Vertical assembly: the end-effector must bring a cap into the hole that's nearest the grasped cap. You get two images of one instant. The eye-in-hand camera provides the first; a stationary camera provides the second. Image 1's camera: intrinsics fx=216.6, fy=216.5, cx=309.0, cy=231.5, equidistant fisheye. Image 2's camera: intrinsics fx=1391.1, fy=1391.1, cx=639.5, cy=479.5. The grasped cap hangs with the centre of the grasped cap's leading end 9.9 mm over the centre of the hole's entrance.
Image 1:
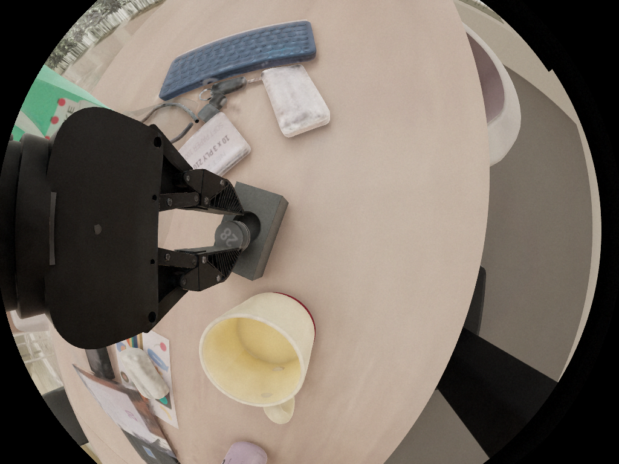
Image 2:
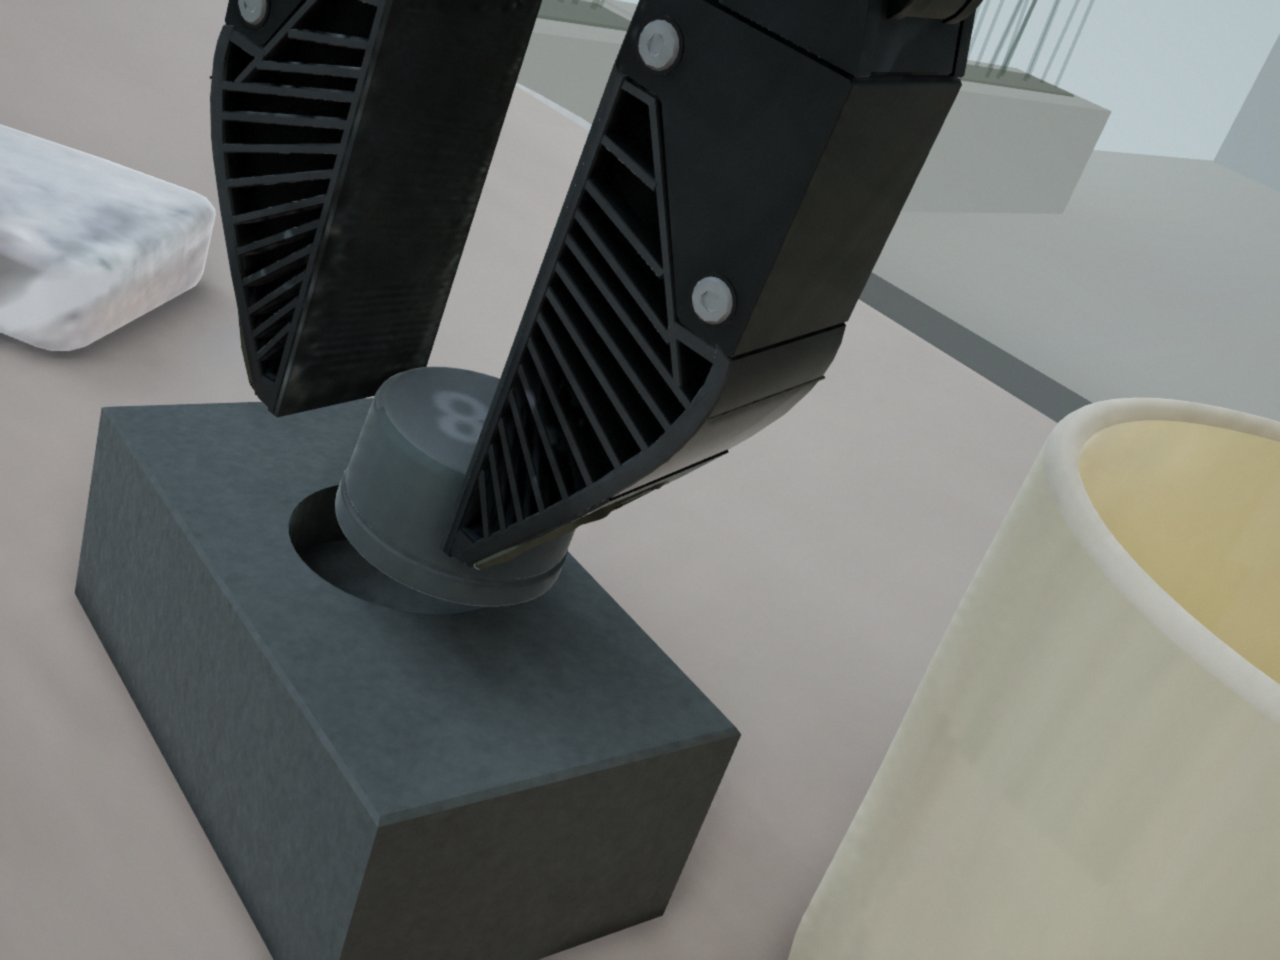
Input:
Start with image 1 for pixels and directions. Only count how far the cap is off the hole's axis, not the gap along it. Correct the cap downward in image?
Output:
No
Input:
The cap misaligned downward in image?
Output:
Yes
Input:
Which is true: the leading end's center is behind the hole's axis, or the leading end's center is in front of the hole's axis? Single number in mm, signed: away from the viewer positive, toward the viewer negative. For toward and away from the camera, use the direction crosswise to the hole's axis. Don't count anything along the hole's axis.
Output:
4.1
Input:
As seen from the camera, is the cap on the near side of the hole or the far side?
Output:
far
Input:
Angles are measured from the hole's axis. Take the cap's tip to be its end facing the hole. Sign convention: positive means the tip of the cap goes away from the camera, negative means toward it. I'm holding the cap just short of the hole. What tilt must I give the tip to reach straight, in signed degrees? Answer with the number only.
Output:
-2
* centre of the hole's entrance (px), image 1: (245, 227)
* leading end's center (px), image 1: (235, 236)
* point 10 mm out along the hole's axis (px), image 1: (241, 226)
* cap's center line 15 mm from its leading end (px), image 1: (229, 237)
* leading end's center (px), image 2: (449, 533)
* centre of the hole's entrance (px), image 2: (405, 544)
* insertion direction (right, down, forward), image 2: [-0.30, 0.84, 0.44]
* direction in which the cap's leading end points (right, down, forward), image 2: [-0.37, 0.81, 0.46]
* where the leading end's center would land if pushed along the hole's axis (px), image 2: (431, 594)
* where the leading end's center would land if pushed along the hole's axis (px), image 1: (239, 237)
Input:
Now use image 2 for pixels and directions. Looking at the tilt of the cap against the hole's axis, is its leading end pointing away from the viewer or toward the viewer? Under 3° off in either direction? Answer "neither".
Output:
neither
